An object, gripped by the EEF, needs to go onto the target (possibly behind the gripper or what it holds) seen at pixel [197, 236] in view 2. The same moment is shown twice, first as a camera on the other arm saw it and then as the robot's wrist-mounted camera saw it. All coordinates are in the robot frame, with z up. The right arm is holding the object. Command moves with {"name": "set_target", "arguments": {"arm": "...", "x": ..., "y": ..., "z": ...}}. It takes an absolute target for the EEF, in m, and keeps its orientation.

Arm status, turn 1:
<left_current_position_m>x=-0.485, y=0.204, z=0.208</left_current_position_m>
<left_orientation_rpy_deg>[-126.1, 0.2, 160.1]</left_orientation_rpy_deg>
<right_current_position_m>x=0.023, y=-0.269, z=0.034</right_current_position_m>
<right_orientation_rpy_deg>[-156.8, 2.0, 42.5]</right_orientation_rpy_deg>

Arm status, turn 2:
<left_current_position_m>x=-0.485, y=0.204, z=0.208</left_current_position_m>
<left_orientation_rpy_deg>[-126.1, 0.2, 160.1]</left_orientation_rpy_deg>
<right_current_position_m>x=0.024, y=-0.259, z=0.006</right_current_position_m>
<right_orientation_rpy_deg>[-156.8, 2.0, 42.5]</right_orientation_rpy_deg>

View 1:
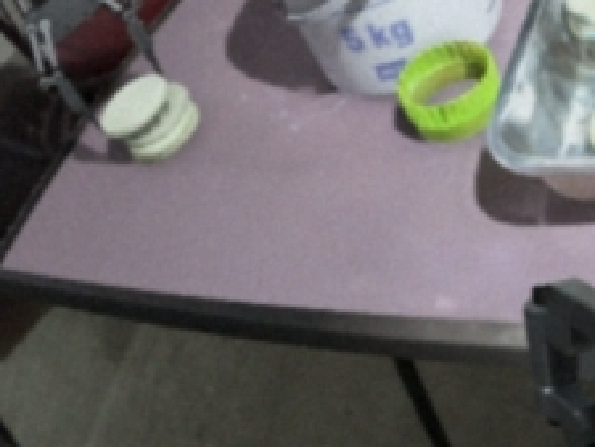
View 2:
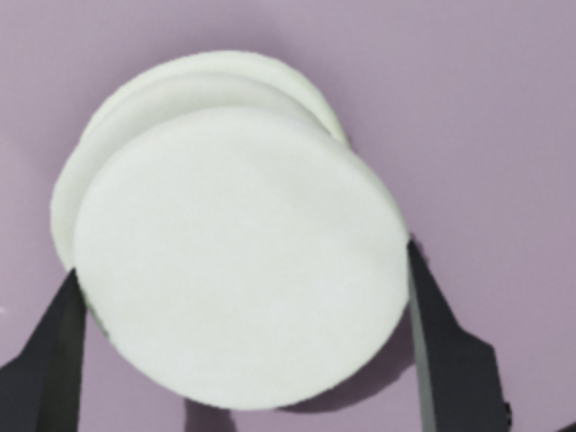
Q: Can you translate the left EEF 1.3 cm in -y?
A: {"name": "set_target", "arguments": {"arm": "left", "x": -0.485, "y": 0.191, "z": 0.208}}

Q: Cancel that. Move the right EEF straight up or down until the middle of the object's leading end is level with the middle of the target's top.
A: {"name": "set_target", "arguments": {"arm": "right", "x": 0.024, "y": -0.259, "z": -0.003}}
